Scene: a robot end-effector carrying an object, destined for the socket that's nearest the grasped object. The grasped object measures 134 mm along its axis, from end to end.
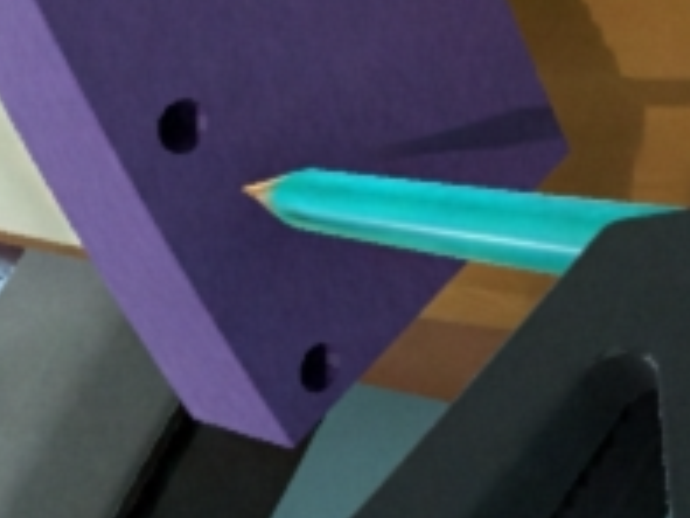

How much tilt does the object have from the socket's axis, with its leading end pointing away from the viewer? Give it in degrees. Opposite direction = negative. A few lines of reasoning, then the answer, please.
Leading end at (244, 188)
50 mm back along its center line: (518, 229)
If it were straight, that would be at (545, 188)
The difference has a component of 26.4 px toward the viewer
At about 6.68 px/mm, that's 26.4 / 6.68 = 4.0 mm
Its rear end leans asin(4.0 / 50) = 5° that way, so its leading end points away from the viewer
=> 5

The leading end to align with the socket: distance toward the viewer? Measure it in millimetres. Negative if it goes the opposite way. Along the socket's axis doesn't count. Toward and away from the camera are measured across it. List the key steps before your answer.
Leading end at (244, 188), socket at (183, 126)
Gap along the axis ≈ 9.1 mm
Pushed straight in, it lands at (206, 188)
Its miss has a component of 21.5 px away from the viewer
Scale that way ≈ 6.13 px/mm
Offset = 21.5 / 6.13 = 3.5 mm
=> 3.5

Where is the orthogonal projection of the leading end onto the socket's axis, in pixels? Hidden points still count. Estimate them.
(220, 123)

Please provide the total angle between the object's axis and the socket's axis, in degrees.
6
